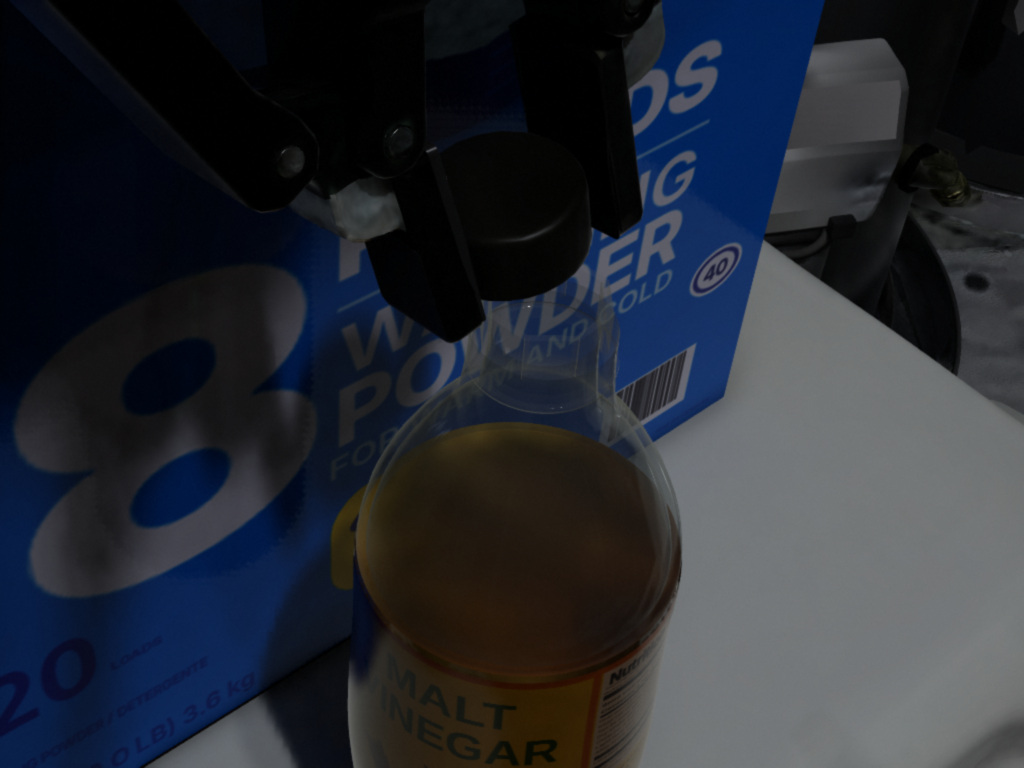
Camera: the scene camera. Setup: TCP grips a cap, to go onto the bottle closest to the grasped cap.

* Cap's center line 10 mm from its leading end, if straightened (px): [510, 194]
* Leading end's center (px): [506, 240]
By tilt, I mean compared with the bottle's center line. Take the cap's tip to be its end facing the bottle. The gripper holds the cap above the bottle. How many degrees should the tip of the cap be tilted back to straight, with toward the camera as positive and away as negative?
+6°
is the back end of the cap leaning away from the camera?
no
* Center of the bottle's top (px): [547, 296]
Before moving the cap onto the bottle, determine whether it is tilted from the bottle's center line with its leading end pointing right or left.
Right
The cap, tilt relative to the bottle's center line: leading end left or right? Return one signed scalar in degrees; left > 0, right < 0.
-8
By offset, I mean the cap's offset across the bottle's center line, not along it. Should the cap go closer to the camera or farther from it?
Closer
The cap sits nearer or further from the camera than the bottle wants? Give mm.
Further, 3.0 mm.
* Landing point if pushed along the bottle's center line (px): [502, 280]
